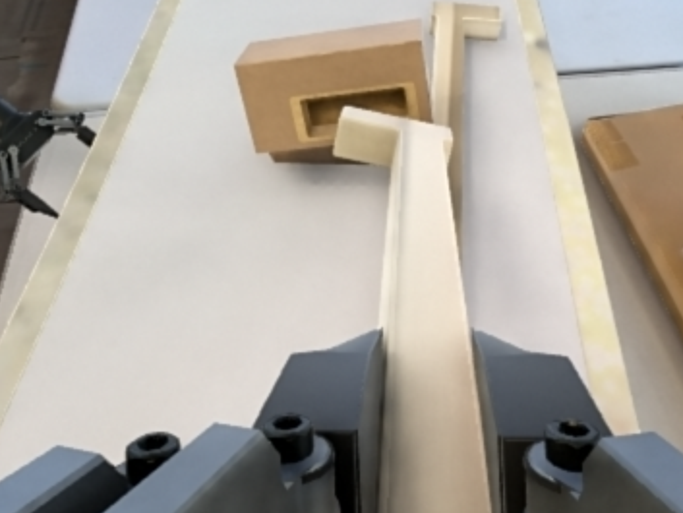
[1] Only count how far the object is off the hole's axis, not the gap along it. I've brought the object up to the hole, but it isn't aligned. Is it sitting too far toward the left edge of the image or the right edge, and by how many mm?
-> The right edge, 16.7 mm
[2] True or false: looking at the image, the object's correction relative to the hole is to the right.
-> False
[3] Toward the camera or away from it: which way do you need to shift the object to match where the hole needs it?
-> Away
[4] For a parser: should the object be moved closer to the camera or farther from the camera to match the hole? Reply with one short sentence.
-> It should be moved farther from the camera.
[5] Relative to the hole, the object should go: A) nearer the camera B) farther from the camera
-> B
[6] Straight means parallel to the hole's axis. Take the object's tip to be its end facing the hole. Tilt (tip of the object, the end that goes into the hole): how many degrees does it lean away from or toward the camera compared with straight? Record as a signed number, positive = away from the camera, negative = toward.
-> 8°
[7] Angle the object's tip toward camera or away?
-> toward
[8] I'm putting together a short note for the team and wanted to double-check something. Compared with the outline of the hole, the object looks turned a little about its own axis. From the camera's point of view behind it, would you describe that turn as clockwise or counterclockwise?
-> Clockwise
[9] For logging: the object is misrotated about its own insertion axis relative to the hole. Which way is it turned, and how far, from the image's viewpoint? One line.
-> clockwise 20 degrees
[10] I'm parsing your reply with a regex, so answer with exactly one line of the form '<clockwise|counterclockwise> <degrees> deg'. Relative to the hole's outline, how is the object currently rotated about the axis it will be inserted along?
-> clockwise 20 deg
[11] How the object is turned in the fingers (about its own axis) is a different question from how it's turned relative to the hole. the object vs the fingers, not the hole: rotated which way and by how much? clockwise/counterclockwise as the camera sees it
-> clockwise, 15°
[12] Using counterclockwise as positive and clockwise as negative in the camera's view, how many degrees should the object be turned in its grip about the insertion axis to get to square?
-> +15°
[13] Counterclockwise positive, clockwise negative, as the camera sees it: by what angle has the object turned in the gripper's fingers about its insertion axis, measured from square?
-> -15°
